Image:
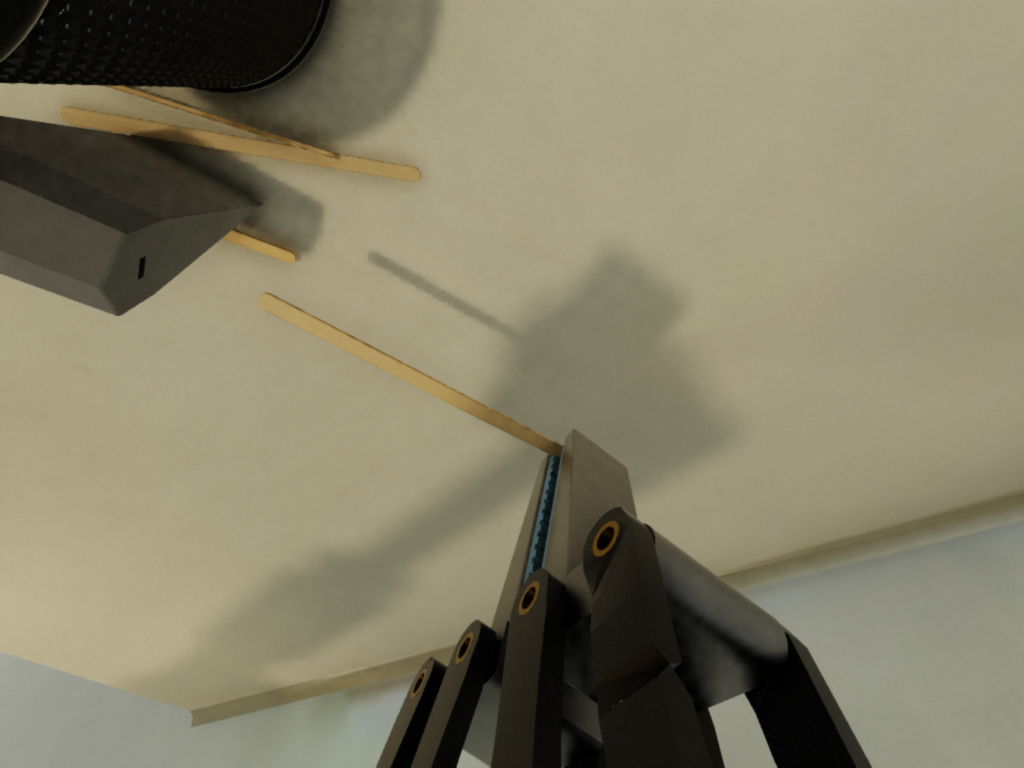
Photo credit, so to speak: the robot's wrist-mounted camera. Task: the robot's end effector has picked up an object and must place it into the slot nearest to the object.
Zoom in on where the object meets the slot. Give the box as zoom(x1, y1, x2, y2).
zoom(70, 80, 380, 390)
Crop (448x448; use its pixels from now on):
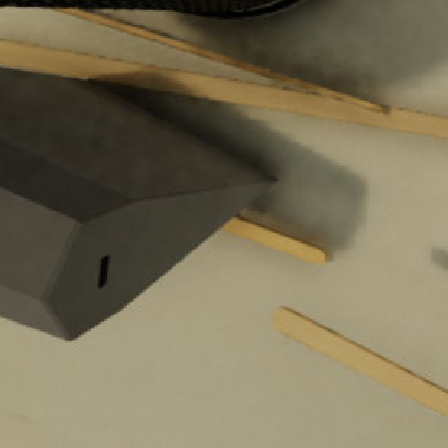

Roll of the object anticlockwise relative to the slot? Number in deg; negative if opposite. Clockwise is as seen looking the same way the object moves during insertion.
-9

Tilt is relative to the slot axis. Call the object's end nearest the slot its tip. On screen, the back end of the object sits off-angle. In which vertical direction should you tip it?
Up

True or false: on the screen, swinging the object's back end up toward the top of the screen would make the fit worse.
False

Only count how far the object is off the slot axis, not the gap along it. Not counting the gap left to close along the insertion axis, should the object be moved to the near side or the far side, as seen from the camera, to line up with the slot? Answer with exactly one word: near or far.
near

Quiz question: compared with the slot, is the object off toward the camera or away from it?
Away from it

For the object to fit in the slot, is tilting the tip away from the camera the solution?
No

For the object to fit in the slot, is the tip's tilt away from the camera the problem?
Yes

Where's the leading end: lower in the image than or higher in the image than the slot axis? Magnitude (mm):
4.4 mm higher

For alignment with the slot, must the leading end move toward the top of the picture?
No

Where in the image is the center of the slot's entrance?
(103, 271)

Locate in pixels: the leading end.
(272, 313)

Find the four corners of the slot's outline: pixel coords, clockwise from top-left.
(101, 258), (109, 254), (106, 284), (97, 288)

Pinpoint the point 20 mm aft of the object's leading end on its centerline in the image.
(380, 369)

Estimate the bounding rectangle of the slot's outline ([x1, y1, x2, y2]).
[97, 254, 109, 288]

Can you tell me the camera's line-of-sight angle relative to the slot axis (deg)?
68

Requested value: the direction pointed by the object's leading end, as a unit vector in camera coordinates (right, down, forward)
[-0.83, -0.46, -0.32]

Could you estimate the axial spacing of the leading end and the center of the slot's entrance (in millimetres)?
22.1

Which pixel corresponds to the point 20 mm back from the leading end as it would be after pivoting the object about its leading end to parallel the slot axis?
(384, 361)

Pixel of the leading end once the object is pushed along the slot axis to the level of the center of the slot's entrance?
(126, 251)

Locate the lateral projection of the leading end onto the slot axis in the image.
(256, 334)

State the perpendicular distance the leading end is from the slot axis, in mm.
5.7
